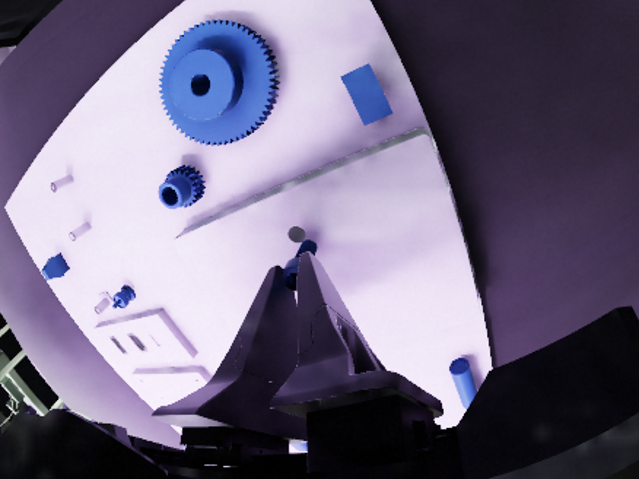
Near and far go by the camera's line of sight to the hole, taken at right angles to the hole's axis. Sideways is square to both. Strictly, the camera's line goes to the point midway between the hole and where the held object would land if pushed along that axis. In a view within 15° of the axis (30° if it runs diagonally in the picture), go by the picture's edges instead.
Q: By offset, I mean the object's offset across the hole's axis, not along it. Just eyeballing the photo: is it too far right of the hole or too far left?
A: It's too far right.

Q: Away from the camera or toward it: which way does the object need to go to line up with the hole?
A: toward

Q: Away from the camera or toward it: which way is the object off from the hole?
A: away
